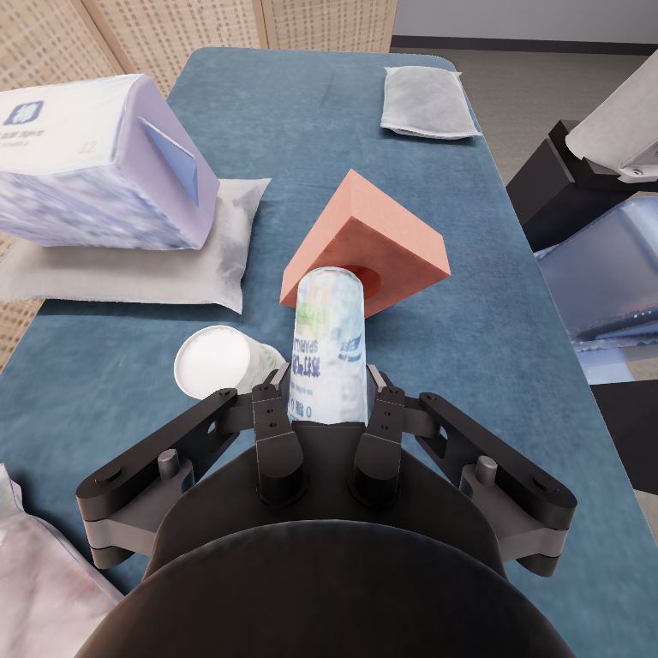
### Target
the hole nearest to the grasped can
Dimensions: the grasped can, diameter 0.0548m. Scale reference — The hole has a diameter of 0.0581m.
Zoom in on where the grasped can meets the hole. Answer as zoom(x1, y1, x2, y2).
zoom(230, 200, 490, 460)
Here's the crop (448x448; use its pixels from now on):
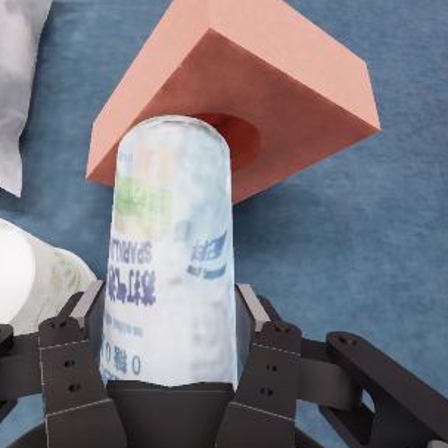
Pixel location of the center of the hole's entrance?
[205, 149]
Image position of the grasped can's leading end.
[174, 144]
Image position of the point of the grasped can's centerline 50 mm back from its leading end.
[171, 239]
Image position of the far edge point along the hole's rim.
[203, 176]
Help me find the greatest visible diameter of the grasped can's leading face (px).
98 px
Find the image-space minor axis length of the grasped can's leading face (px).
53 px
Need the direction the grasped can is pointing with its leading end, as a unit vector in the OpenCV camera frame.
[0.03, -0.95, 0.32]
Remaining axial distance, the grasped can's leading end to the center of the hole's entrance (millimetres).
1 mm
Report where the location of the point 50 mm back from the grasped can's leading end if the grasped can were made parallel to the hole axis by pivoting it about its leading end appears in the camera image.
[171, 238]
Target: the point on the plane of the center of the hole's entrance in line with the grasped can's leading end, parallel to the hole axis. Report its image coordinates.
[174, 141]
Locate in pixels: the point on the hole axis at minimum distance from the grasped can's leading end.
[205, 151]
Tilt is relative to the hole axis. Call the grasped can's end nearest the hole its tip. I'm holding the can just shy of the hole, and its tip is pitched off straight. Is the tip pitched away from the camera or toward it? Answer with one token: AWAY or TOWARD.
TOWARD
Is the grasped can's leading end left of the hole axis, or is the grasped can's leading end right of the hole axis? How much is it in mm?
left, 16 mm
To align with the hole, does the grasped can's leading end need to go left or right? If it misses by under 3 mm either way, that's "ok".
right
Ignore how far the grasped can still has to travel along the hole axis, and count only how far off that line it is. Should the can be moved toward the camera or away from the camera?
away from the camera
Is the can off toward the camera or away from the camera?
toward the camera
